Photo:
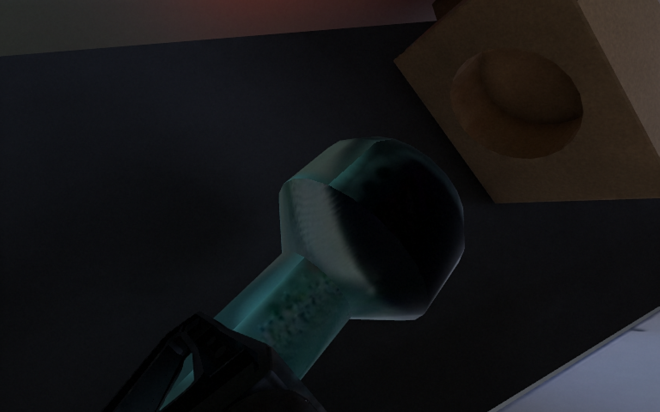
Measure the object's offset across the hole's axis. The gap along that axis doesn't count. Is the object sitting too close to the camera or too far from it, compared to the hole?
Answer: Too close

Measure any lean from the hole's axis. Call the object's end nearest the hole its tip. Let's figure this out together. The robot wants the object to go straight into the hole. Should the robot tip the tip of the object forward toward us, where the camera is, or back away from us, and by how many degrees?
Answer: Forward toward us, 12 degrees.

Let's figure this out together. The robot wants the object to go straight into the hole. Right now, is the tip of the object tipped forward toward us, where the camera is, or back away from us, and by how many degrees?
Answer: Back away from us, 12 degrees.
